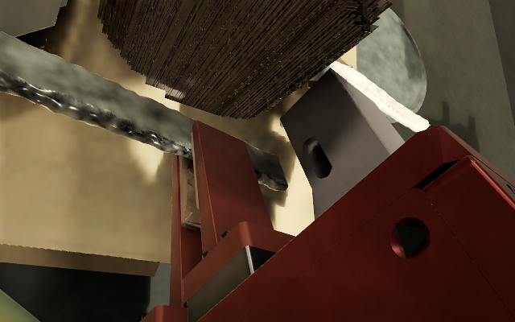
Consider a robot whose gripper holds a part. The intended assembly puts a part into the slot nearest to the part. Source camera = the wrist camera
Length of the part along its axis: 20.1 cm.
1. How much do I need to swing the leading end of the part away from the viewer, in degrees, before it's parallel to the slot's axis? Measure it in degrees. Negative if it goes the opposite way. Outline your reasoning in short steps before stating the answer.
Leading end at [281, 174]
50 mm back along its center line: [189, 137]
If it were straight, that would be at [194, 139]
The difference has a component of 6.0 px away from the viewer
At about 1.16 px/mm, that's 6.0 / 1.16 = 5.2 mm
Its tail end leans asin(5.2 / 50) = 6° that way, so its leading end points toward the viewer
Answer: +6

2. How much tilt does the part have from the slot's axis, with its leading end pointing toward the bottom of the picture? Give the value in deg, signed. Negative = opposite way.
0

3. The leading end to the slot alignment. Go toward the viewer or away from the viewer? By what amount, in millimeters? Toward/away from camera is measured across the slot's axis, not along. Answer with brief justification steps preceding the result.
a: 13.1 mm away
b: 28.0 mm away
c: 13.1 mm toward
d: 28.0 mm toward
Leading end at [281, 174], slot at [316, 157]
Gap along the axis ≈ 3.0 mm
Pushed straight in, it lands at [285, 176]
Its miss has a component of 19.9 px away from the viewer
Scale that way ≈ 1.52 px/mm
Offset = 19.9 / 1.52 = 13.1 mm
Answer: c
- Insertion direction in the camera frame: [0.73, 0.30, 0.62]
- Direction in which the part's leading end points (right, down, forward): [0.78, 0.33, 0.53]
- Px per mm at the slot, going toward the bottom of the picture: 2.2
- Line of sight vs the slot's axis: 43°
